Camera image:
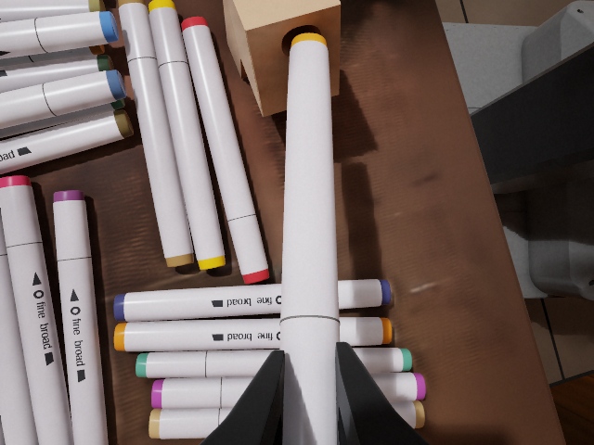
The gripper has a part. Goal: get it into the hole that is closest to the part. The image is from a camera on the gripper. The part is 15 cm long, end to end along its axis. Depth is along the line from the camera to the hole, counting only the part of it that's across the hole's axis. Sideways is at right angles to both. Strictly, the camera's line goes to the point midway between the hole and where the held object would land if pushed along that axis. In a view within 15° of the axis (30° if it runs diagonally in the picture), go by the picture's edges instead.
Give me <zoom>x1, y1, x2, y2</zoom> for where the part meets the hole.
<zoom>260, 0, 430, 170</zoom>
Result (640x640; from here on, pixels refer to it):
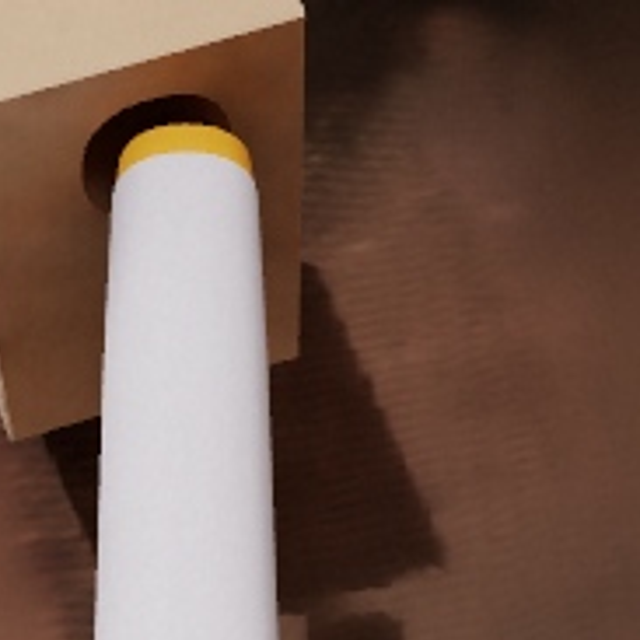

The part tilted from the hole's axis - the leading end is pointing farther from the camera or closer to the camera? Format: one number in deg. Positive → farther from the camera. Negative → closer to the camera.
+8

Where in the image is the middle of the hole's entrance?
[156, 158]

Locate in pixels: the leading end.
[185, 170]

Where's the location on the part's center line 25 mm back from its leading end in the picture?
[185, 338]

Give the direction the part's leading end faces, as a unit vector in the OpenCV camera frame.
[0.01, -0.87, 0.49]

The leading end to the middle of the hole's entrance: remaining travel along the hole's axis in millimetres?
2.8 mm

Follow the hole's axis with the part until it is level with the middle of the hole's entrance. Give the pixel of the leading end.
[176, 153]

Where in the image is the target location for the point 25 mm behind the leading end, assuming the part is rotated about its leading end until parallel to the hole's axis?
[265, 331]
